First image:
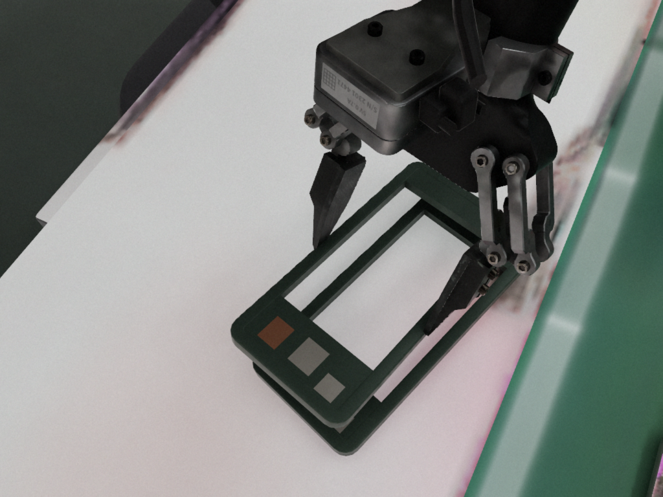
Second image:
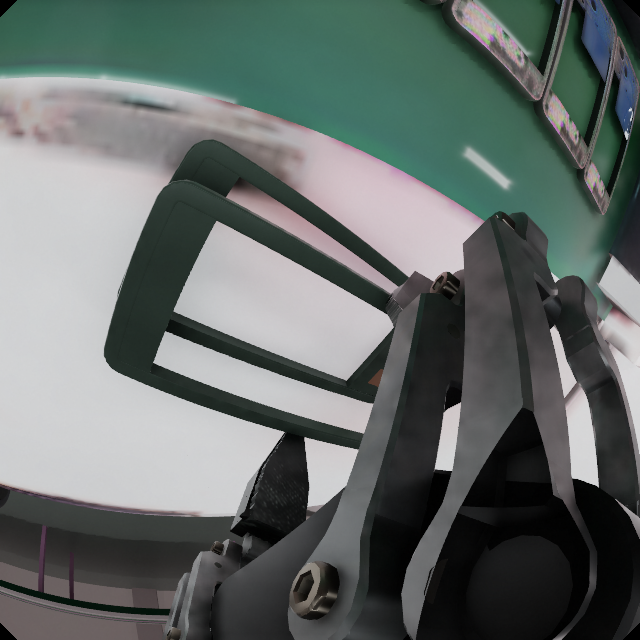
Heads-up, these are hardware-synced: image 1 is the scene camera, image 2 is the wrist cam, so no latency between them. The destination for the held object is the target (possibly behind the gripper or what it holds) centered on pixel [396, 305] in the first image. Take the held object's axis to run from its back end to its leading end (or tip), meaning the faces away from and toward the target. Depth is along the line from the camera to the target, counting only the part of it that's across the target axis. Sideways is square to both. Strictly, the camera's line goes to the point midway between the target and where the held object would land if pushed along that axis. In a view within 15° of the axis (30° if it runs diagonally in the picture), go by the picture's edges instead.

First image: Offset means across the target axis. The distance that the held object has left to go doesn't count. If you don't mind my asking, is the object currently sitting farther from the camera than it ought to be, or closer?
farther
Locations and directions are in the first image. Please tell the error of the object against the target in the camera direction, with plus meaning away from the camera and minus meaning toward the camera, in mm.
+5.7 mm
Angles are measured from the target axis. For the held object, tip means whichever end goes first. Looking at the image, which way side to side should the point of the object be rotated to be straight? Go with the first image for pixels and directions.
Right
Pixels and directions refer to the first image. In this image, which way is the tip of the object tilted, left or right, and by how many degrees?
Left, 7.0 degrees
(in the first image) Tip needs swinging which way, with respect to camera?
Away from the camera.
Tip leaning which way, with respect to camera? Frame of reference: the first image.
Toward the camera.
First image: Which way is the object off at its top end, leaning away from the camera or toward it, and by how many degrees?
Away from the camera, 4.4°
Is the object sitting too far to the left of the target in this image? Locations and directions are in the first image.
Yes
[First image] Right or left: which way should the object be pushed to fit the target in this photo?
It should be pushed to the right.
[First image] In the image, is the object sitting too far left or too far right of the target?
Left
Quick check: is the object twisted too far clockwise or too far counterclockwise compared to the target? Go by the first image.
counterclockwise
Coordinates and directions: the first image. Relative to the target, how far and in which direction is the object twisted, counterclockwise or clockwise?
It's twisted 3.5° counterclockwise.
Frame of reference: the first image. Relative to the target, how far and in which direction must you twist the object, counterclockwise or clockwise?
Twist it 3.5° clockwise.
